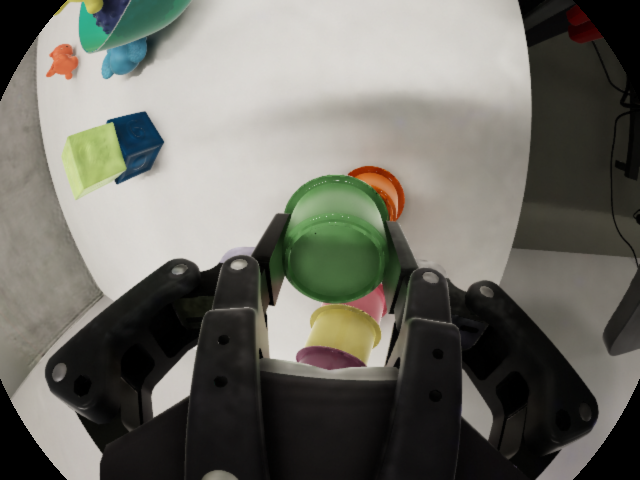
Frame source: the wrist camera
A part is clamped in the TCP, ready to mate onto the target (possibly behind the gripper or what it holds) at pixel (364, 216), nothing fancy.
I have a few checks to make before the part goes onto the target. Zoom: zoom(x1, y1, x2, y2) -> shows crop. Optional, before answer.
zoom(240, 110, 430, 300)
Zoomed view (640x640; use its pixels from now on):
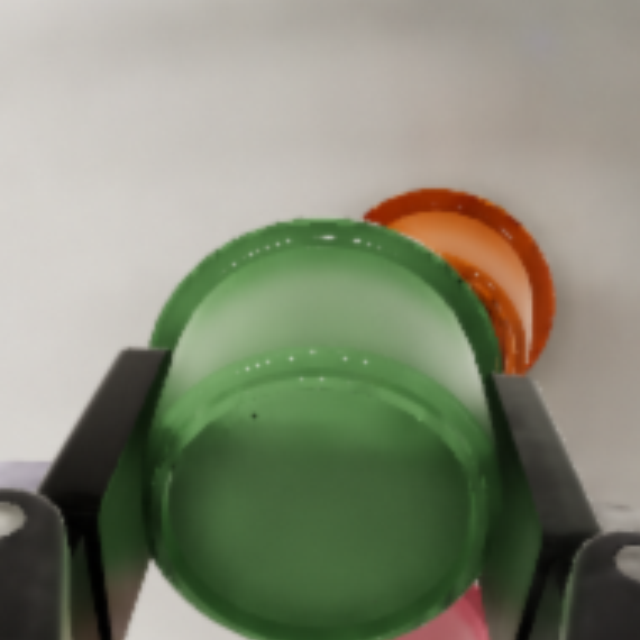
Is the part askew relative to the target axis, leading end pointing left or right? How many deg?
left, 13°
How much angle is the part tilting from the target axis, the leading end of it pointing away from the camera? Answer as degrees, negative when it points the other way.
6
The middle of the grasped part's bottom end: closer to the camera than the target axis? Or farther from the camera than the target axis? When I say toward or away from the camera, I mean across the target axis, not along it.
closer
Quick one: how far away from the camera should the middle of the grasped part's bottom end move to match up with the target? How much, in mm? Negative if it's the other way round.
3
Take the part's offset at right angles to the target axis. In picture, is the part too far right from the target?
No
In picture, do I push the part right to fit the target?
Yes
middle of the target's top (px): (417, 357)
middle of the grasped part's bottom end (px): (324, 388)
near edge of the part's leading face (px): (393, 227)
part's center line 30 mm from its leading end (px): (319, 498)
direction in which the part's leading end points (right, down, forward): [0.08, -0.50, 0.86]
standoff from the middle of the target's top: 31 mm
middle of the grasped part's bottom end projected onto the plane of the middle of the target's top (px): (367, 315)
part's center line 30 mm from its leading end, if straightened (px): (259, 495)
